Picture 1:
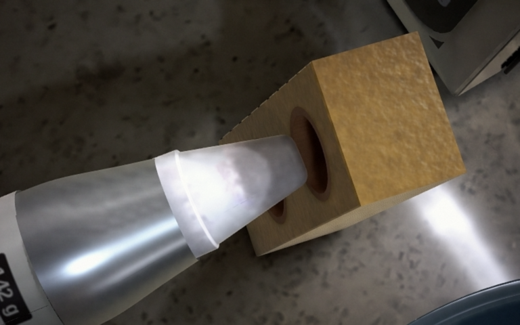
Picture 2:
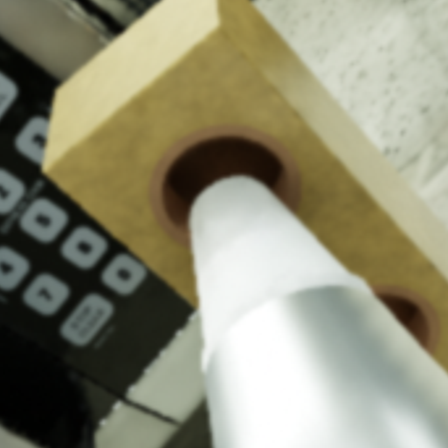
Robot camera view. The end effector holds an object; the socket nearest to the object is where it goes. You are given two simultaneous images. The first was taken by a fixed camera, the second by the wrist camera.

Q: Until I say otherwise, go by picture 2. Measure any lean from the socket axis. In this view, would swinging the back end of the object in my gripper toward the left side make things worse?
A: No
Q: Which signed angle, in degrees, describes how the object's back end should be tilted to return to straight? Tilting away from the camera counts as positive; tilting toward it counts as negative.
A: -13.8°
